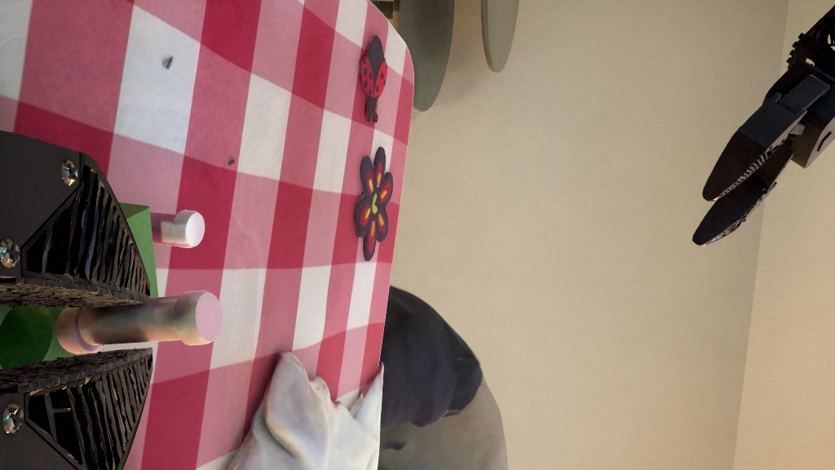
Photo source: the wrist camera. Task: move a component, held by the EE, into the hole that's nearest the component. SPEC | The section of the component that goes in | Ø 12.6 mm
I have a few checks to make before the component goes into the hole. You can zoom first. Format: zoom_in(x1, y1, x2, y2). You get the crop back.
zoom_in(0, 120, 350, 470)
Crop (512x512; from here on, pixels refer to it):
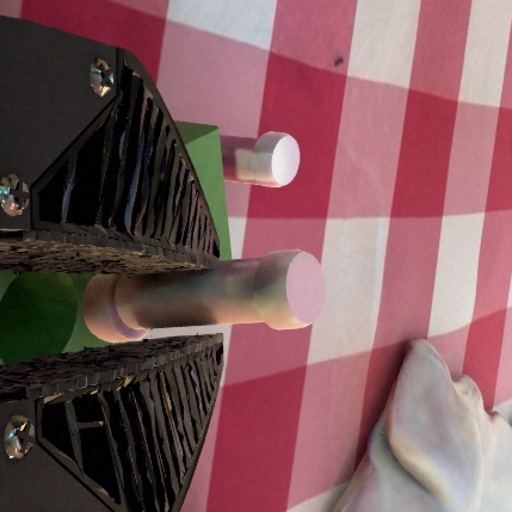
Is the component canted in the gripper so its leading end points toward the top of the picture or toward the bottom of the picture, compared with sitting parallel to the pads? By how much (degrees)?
0°
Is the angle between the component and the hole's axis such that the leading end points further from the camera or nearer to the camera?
further
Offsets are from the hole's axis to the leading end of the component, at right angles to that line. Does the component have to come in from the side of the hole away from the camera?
Yes
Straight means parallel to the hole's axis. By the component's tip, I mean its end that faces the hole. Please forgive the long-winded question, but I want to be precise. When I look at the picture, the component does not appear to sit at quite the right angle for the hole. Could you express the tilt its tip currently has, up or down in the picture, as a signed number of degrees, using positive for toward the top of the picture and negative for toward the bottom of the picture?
-12°
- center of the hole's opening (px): [37, 318]
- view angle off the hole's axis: 50°
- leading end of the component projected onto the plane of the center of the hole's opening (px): [87, 302]
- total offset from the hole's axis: 0.0113 m
